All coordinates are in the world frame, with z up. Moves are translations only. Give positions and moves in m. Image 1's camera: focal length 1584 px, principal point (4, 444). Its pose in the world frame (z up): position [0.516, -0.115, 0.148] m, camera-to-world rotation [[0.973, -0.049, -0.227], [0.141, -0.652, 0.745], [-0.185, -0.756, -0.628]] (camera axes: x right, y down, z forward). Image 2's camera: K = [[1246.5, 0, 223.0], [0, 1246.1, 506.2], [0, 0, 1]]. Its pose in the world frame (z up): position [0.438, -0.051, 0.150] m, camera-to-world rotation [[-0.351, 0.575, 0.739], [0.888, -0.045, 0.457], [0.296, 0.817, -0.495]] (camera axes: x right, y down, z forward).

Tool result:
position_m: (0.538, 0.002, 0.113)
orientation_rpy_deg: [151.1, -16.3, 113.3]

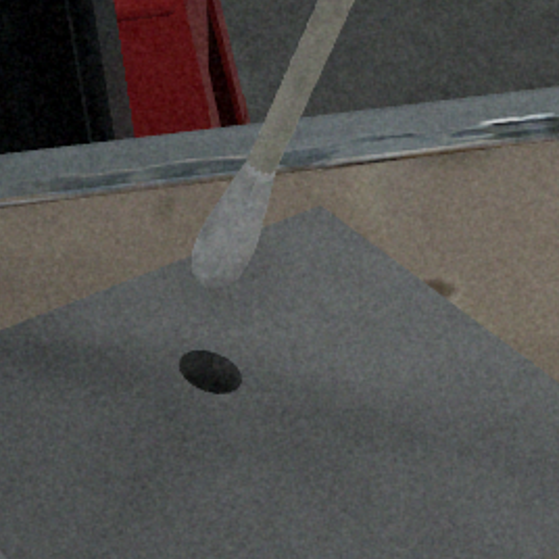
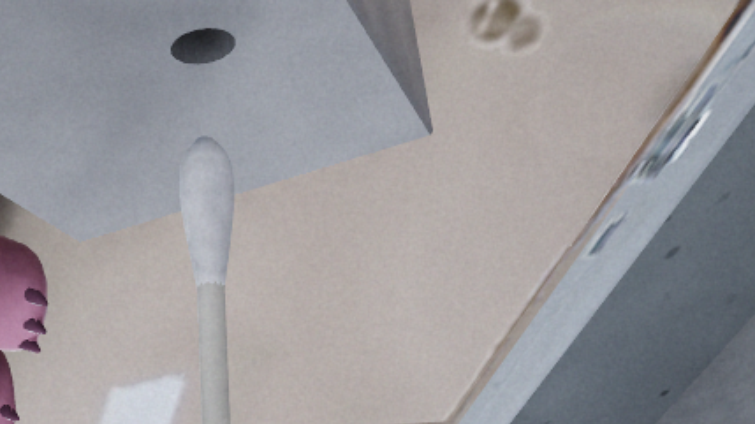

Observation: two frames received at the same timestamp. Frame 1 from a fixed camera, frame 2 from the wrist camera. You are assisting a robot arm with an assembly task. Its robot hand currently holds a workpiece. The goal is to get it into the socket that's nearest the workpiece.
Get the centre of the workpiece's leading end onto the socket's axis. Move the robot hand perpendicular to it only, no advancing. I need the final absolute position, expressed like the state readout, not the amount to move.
(0.541, 0.005, 0.112)
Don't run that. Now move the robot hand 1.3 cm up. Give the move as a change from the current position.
(0.000, 0.000, 0.013)
